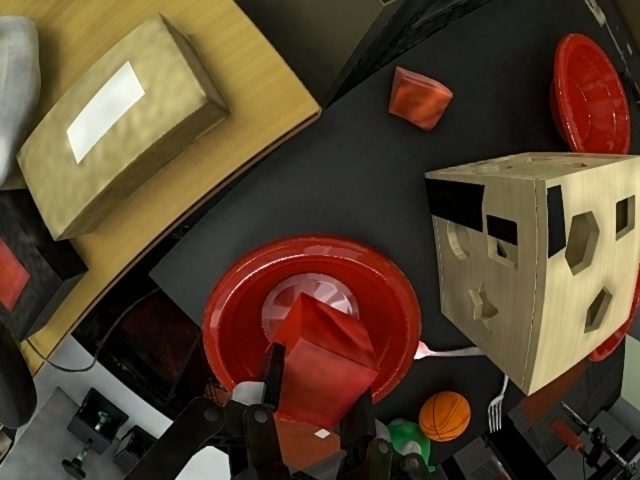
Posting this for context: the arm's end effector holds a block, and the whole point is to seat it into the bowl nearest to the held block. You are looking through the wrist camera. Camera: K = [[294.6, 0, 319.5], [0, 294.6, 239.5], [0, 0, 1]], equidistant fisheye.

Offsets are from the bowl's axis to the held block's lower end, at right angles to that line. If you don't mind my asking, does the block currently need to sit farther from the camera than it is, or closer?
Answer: farther

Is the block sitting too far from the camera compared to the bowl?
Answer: No
